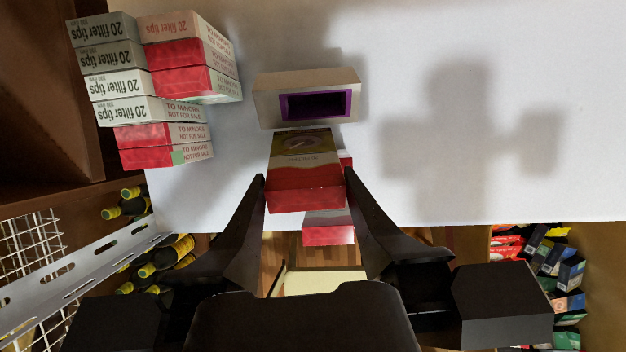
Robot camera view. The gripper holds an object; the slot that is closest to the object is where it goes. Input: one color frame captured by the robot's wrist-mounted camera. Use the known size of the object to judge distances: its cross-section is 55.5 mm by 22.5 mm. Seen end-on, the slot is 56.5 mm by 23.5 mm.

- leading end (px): [303, 139]
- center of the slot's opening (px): [315, 105]
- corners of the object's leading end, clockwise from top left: [273, 131], [330, 126], [330, 147], [277, 151]
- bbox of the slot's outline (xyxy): [284, 91, 346, 119]
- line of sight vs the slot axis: 26 degrees
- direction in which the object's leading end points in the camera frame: [-0.06, -0.61, 0.79]
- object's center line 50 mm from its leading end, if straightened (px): [304, 173]
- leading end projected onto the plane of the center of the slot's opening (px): [302, 133]
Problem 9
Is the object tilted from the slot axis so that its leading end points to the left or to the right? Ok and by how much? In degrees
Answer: 0 degrees
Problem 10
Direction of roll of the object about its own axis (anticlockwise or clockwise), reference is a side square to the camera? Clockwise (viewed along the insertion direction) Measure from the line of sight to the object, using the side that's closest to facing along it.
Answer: anticlockwise
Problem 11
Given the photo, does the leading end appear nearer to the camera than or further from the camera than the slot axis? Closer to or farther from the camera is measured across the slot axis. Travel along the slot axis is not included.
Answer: further
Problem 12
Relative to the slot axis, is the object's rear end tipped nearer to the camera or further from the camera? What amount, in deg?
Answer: nearer, 5 degrees
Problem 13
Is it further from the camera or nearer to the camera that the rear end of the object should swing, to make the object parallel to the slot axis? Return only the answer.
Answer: further
